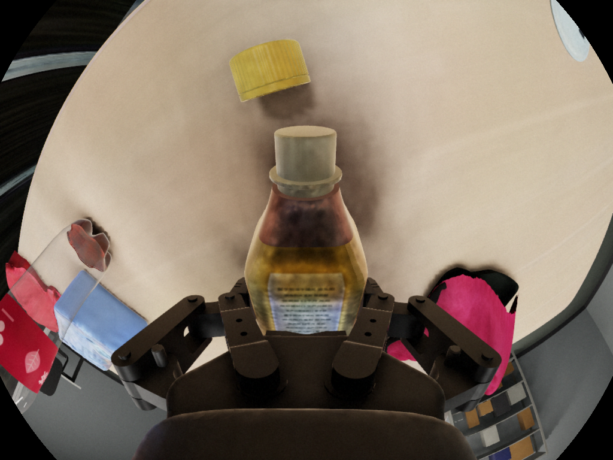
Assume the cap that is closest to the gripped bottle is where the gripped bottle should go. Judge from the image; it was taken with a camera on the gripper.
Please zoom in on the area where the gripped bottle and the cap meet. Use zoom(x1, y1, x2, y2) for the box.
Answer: zoom(120, 0, 450, 330)
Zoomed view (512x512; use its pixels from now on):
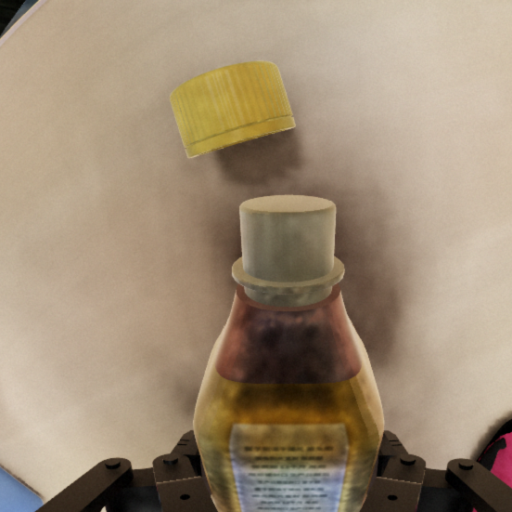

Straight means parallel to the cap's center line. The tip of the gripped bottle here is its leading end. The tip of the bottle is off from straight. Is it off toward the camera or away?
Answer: toward

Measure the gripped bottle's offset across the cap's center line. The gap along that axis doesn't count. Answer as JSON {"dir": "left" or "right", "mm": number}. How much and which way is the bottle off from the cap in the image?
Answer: {"dir": "right", "mm": 7}

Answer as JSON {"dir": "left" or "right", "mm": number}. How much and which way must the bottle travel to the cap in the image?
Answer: {"dir": "left", "mm": 7}

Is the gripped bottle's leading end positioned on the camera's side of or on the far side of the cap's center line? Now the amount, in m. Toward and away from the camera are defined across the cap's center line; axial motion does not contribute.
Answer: Hard to tell from this view: somewhere between 0.031 m to the camera's side and 0.004 m to the camera's side. I'd look again from closer, or from another side.
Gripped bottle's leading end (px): (287, 202)
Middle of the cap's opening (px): (241, 141)
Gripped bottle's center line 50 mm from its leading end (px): (288, 356)
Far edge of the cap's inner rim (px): (243, 141)
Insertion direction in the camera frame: [-0.25, -0.80, -0.55]
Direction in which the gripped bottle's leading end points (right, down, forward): [0.00, -0.81, -0.58]
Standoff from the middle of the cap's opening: 0.019 m
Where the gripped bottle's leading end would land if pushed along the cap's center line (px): (268, 133)
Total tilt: 14°
